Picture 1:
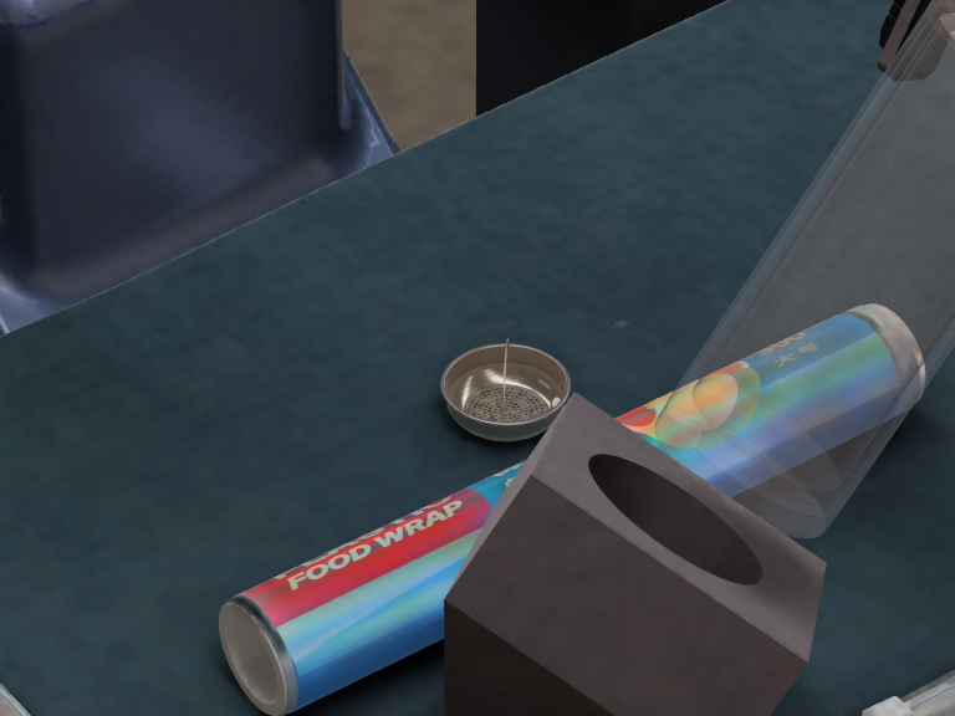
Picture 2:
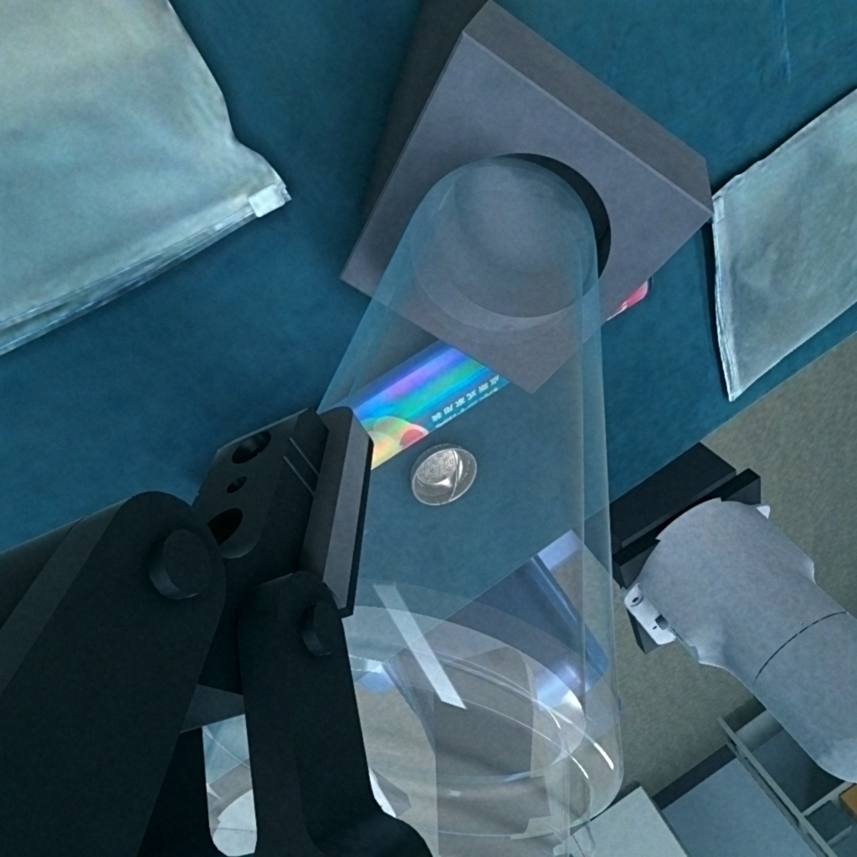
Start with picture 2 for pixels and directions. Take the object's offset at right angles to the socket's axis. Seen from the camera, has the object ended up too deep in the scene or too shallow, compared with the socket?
Too shallow
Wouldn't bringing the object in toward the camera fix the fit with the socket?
No
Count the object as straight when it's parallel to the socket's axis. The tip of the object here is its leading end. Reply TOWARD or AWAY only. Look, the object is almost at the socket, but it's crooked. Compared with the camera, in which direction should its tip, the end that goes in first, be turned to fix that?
TOWARD
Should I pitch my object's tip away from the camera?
No.
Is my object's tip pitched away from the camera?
Yes.
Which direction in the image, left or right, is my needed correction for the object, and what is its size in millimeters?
Right, 6 mm
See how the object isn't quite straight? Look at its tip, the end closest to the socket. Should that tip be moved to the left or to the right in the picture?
Right
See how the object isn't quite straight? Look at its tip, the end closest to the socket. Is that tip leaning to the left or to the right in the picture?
Left
